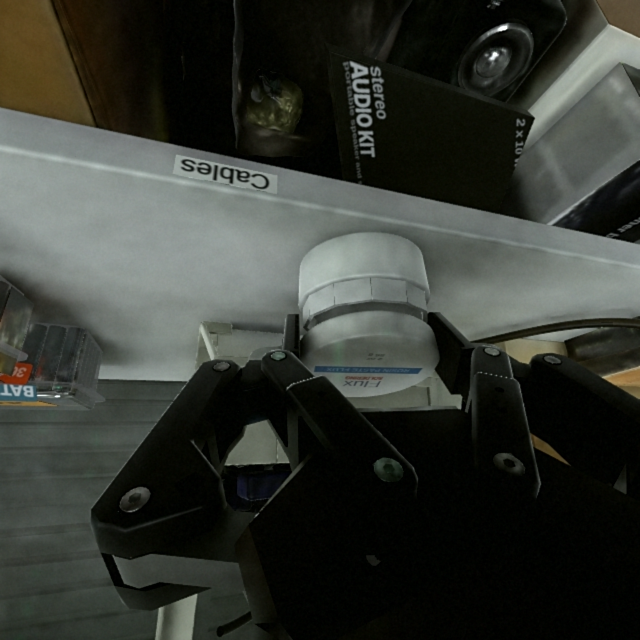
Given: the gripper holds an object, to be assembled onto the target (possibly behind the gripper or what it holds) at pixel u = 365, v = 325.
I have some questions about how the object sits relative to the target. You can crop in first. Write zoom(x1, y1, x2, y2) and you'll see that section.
zoom(240, 190, 480, 430)
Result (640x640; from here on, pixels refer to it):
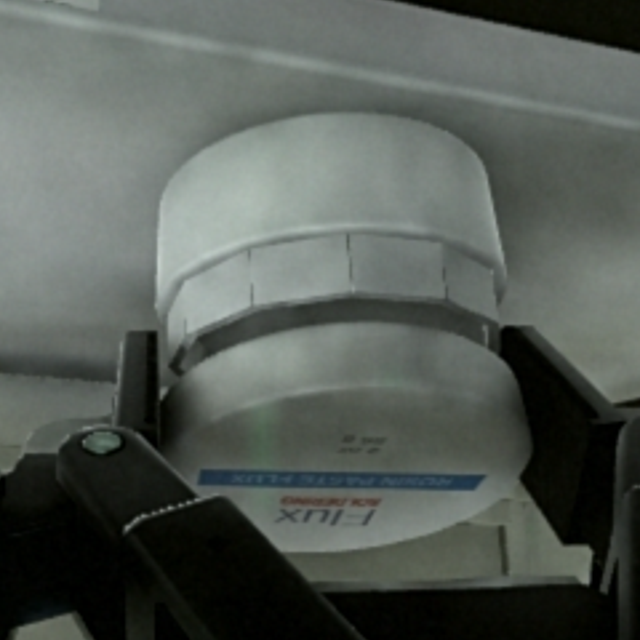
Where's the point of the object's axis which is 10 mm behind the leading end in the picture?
(338, 472)
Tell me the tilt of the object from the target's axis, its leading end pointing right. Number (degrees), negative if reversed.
-3
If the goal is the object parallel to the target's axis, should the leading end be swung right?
Yes
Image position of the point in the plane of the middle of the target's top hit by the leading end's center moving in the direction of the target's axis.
(328, 373)
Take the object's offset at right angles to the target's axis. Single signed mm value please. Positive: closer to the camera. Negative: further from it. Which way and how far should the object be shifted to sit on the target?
6.3
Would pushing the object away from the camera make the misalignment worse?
Yes
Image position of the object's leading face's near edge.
(321, 318)
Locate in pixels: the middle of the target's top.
(333, 361)
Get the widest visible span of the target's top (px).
331
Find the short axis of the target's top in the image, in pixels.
114
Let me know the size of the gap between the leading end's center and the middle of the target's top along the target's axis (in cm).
0.89
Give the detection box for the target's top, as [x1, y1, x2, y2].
[171, 293, 501, 409]
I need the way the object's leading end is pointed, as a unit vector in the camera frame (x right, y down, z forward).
[-0.04, -0.83, 0.55]
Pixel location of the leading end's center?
(332, 420)
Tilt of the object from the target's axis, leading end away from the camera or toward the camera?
Away
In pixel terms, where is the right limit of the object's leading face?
(516, 400)
